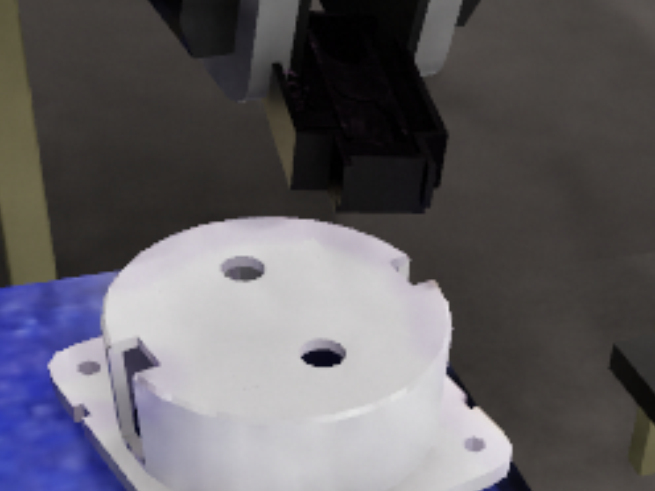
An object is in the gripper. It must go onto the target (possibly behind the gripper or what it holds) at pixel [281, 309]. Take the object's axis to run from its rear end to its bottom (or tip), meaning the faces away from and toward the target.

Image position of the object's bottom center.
[345, 134]
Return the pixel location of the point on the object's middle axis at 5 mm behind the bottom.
[350, 97]
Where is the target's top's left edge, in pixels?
[100, 303]
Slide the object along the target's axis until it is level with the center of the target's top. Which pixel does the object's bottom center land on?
[342, 257]
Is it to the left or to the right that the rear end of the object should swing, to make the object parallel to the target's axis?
Left
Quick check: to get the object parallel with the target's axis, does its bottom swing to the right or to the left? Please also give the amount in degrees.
4° right
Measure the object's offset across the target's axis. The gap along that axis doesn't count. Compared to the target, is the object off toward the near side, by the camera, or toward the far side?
Toward the far side, 11.6 mm.
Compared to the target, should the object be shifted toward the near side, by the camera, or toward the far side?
Toward the near side, 11.6 mm.
